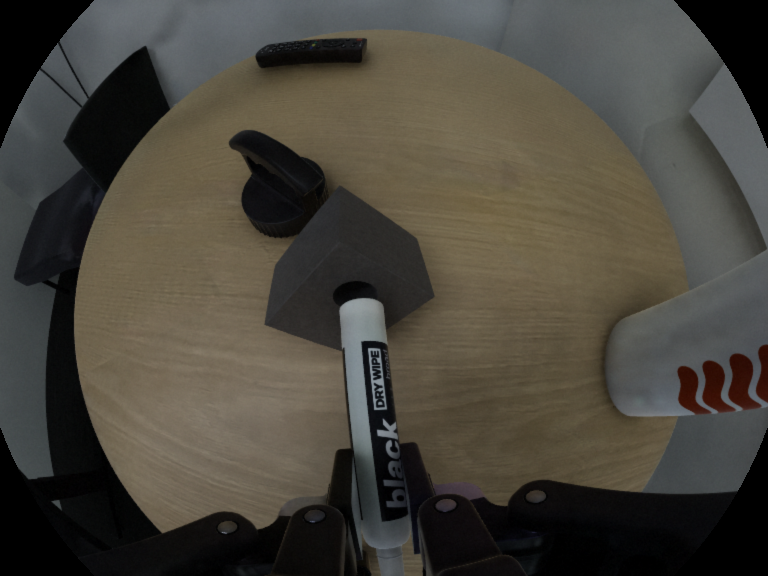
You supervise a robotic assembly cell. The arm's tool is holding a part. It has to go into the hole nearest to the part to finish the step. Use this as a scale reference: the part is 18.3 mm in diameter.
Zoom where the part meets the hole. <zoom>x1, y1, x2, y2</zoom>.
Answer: <zoom>220, 190, 490, 460</zoom>
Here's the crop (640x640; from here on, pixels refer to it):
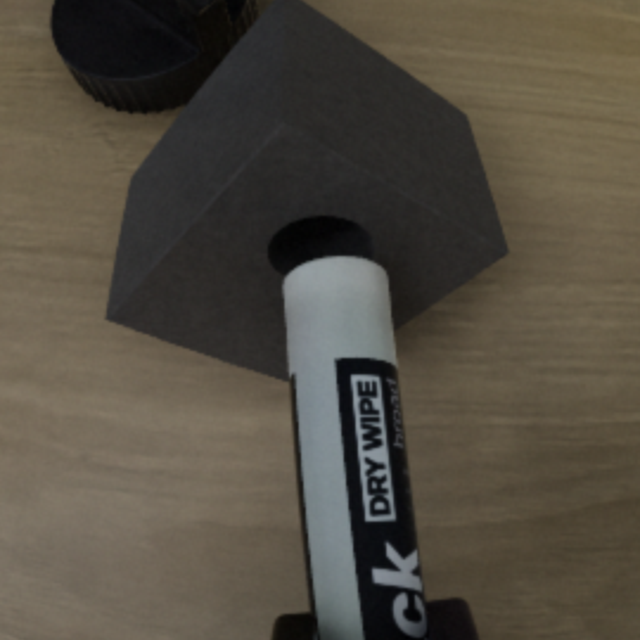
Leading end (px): (335, 280)
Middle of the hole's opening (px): (320, 252)
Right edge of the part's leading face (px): (387, 276)
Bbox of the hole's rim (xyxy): [267, 215, 373, 283]
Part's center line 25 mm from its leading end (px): (347, 418)
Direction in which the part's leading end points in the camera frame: [-0.11, -0.85, 0.52]
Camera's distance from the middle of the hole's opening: 12.1 cm
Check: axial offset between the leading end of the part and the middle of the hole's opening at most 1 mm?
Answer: No
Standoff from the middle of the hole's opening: 6.9 mm
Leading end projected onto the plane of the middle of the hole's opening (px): (332, 250)
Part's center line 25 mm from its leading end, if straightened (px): (347, 410)
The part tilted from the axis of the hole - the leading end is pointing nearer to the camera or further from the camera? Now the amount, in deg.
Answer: Nearer, 9 degrees
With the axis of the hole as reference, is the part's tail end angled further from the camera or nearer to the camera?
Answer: Further
